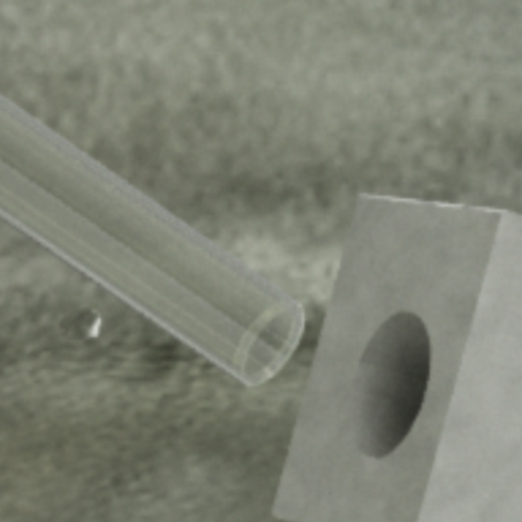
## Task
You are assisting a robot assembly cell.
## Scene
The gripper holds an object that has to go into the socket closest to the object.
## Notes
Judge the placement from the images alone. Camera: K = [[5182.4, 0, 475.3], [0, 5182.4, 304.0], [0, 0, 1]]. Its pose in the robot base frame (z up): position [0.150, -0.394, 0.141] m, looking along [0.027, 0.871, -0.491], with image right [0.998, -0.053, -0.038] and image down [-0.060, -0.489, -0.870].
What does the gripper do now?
Swing the object's back end 16 degrees toward the bottom of the picture, pivoting on its leading end. Move the object 5.0 mm to the far side. Then push it straight in.

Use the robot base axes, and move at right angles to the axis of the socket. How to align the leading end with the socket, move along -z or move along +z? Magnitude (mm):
1.8 mm -z

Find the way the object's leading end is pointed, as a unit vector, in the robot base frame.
[0.70, 0.11, -0.70]

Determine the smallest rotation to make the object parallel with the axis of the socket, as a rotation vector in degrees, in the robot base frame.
[7, -14, 5]
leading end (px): [272, 345]
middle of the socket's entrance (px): [389, 384]
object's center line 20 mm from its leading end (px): [122, 241]
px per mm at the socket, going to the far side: 4.7
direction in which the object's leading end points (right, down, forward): [0.72, 0.51, 0.46]
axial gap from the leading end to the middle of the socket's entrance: 16.8 mm
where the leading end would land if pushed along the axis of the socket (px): [413, 387]
